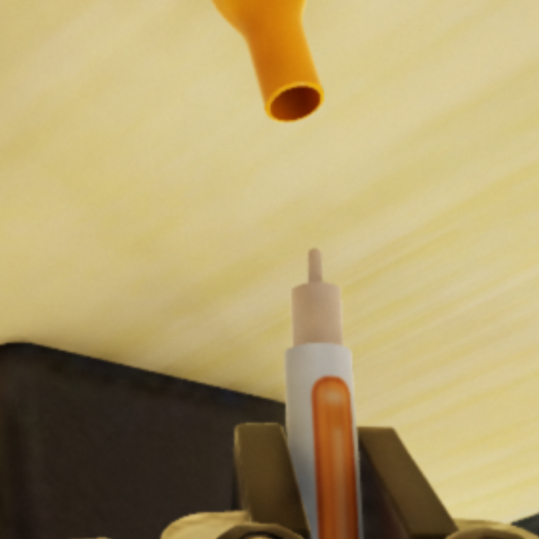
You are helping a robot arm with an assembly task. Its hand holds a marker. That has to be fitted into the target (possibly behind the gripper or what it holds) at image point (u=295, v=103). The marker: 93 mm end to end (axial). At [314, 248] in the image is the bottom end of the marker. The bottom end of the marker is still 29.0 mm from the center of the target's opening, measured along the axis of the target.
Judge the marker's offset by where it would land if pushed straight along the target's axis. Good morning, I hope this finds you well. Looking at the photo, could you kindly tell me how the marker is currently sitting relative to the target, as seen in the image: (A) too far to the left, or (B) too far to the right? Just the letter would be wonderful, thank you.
A
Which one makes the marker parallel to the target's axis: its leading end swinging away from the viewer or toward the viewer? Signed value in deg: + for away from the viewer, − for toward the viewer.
+6.8
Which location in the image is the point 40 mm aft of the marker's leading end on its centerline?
[322, 496]
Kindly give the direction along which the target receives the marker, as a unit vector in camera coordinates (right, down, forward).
[-0.13, -0.87, 0.48]
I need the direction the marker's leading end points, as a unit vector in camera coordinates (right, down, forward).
[0.03, -0.95, 0.32]
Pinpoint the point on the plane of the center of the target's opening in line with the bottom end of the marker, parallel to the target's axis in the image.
[275, 110]
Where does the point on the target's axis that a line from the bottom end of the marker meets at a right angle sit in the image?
[335, 242]
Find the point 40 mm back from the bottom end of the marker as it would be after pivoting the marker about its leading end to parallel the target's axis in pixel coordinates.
[378, 480]
